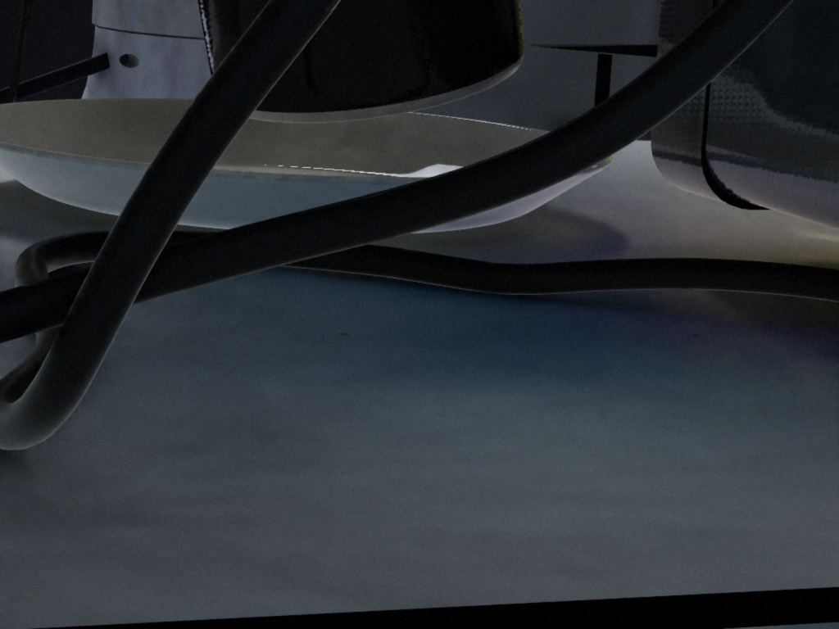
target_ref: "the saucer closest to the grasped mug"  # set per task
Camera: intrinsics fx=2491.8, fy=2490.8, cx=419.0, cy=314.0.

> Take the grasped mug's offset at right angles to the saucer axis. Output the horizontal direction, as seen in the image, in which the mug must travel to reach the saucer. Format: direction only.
left
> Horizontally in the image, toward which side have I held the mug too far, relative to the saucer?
The right.
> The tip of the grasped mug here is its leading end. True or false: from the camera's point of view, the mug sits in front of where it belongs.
True
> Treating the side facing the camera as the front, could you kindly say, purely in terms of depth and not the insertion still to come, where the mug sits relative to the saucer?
In front of it
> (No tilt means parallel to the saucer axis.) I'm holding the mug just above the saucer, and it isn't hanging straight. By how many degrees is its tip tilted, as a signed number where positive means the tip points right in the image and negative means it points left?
11°
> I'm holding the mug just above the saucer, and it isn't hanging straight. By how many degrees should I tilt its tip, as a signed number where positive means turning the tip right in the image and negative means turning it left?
-11°
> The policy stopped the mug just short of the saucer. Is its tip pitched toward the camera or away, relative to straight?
Its tip is pitched away from the camera.
